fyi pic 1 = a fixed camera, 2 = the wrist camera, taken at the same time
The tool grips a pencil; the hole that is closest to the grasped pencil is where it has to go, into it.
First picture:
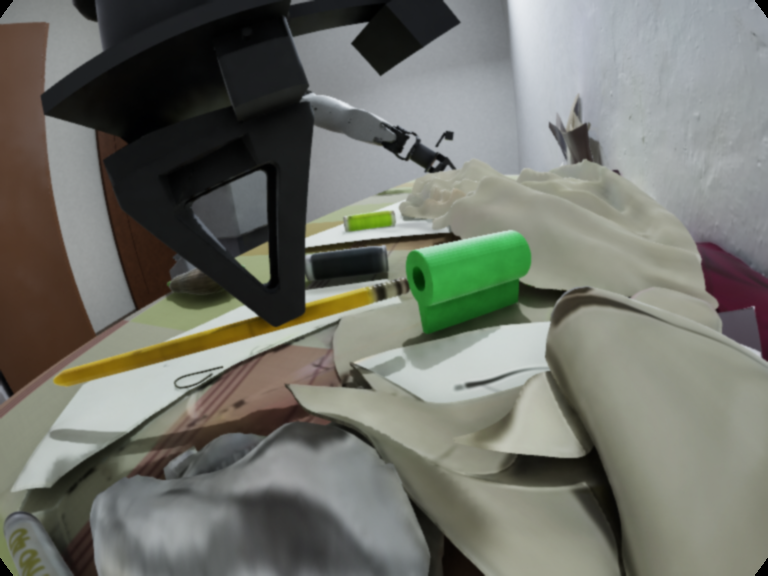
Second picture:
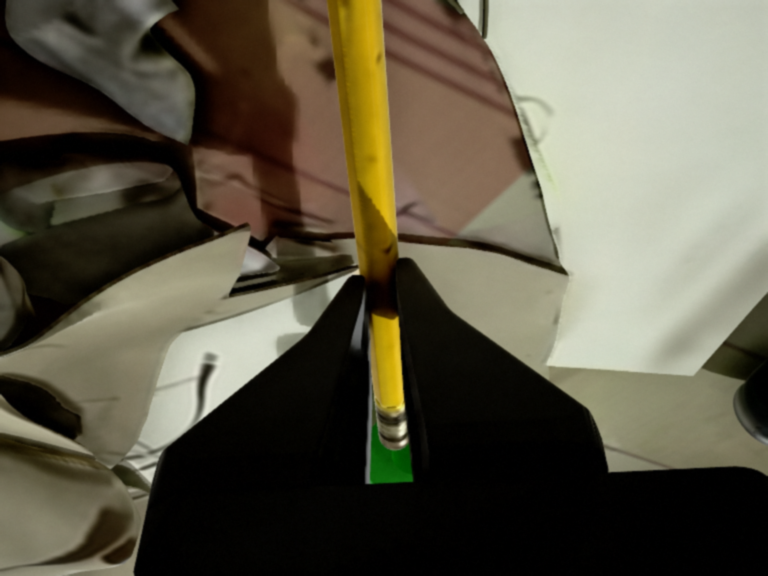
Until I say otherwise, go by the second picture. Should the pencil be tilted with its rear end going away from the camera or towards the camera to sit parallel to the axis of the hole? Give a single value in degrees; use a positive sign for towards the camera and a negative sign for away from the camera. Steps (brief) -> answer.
If it were straight, the pencil would be seen about 30° from end-on
It's seen about 31° from end-on
Its rear end leans 31 - 30 = 1° away from the camera, so its leading end points towards the camera
So: 1
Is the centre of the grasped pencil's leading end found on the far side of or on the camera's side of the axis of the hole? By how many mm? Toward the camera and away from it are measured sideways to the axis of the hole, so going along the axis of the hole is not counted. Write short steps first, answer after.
The second picture: leading end at (395, 437), hole at (416, 452)
The first picture: leading end at (406, 285), hole at (418, 278)
Let g be the gap along the axis, d the offset away from the second picture's camera, and s the offset to the right in the second picture
s ≈ -4.9 mm
In the second picture it looks 3.9 mm out along the axis: 0.49 g + 0.87 d + 0.02 s = 3.9
In the first picture it looks 6.3 mm out along the axis: 0.91 g + 0.15 d + 0.4 s = 6.3
Solving: g = 9.2 mm, d = -0.6 mm
So: 0.6 mm to the camera's side
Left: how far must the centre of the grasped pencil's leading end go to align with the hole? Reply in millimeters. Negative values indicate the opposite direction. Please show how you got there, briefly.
Leading end at (395, 437), hole at (416, 452)
Gap along the axis ≈ 9.1 mm
Pushed straight in, it lands at (397, 455)
Its miss has a component of 19.4 px left
Scale that way ≈ 3.95 px/mm
Offset = 19.4 / 3.95 = 4.9 mm
So: -4.9
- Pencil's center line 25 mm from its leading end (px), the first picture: (354, 299)
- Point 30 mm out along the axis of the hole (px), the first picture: (359, 294)
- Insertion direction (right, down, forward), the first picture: [0.92, -0.24, 0.32]
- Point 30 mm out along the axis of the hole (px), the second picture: (411, 387)
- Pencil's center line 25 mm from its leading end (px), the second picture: (389, 379)
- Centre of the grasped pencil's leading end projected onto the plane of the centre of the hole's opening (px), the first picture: (423, 280)
